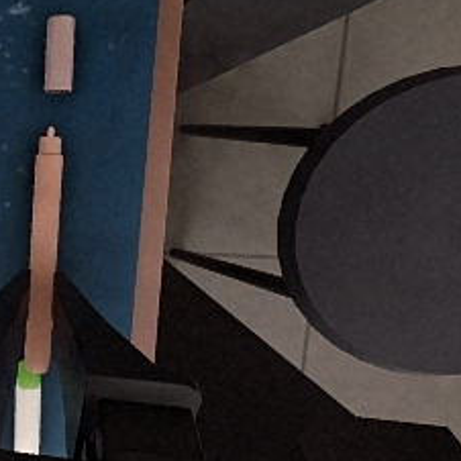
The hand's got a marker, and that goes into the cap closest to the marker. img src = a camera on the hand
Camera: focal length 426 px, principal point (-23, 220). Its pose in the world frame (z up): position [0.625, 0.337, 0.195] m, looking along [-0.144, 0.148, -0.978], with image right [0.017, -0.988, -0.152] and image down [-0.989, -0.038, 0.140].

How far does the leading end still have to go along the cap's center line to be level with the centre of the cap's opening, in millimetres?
14.8 mm
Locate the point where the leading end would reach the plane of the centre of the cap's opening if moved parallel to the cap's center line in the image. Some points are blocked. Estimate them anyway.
(52, 90)
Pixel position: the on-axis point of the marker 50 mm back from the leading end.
(44, 244)
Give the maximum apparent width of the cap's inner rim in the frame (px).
23 px
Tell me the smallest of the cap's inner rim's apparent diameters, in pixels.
4 px
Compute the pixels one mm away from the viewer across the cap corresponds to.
0.4
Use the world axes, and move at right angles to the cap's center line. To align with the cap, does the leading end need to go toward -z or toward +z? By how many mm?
Unclear from this view: probably between 10.0 mm -z and 13.0 mm +z. A closer look or another angle would help.
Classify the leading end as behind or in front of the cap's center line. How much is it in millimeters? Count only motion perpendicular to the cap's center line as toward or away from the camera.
Unclear from this view: probably between 7.0 mm in front and 16.0 mm behind. I'd look again from closer, or from another side.
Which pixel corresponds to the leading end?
(51, 127)
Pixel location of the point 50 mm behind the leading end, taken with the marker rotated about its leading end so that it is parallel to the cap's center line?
(46, 242)
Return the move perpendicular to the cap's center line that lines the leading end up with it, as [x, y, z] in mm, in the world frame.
[0.0, -2.2, -2.0]
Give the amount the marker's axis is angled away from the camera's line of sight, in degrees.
79 degrees
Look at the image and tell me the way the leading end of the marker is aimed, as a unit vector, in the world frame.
[0.99, -0.02, -0.11]
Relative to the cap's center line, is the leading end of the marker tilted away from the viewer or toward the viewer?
Away
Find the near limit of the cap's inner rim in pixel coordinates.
(58, 89)
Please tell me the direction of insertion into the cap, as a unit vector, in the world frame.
[1.00, 0.00, 0.00]
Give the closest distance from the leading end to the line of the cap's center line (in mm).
3.0 mm
